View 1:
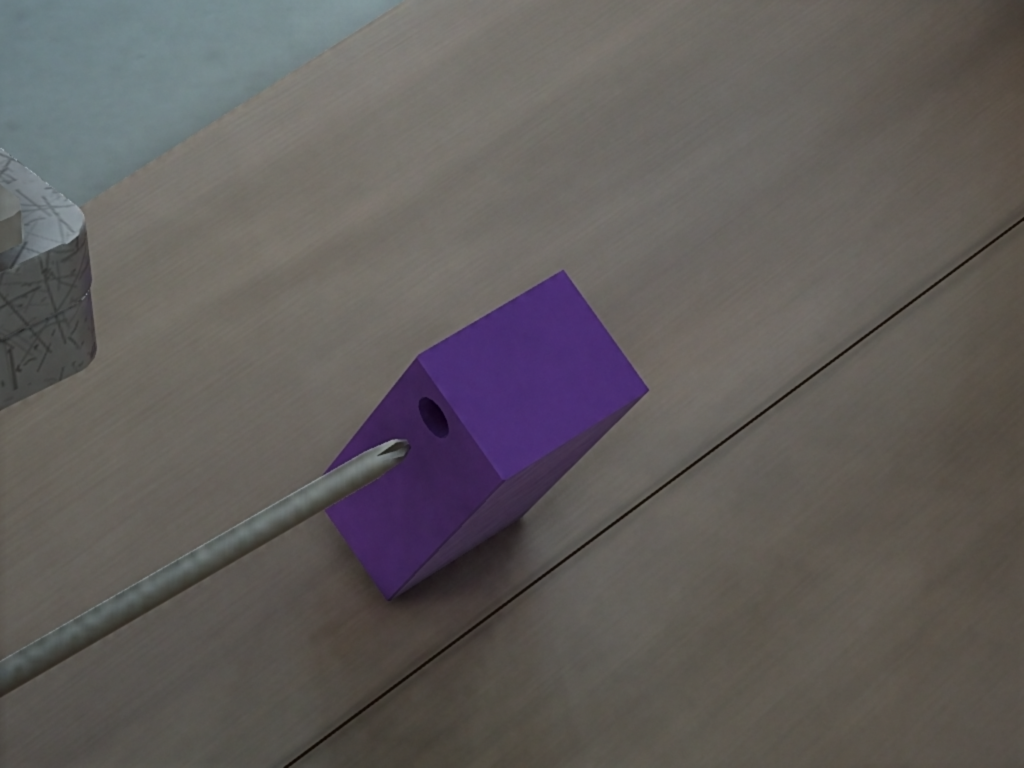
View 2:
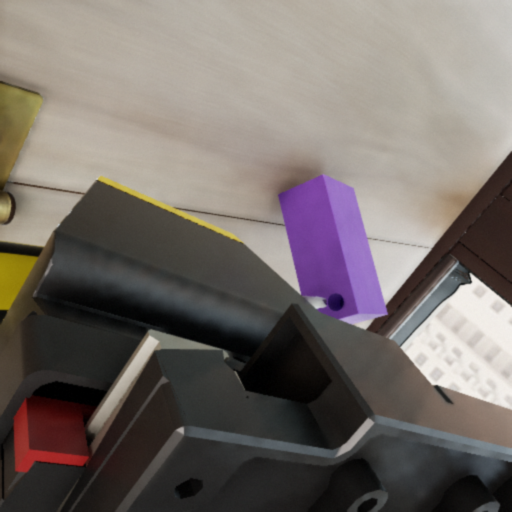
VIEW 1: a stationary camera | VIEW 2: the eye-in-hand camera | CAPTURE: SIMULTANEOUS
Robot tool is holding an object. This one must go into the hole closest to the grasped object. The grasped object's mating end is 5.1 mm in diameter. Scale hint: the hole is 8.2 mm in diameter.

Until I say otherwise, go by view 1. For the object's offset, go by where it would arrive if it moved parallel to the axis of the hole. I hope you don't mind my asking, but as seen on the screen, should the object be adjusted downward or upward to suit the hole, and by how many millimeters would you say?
Upward, 2 mm

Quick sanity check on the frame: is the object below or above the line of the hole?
Below
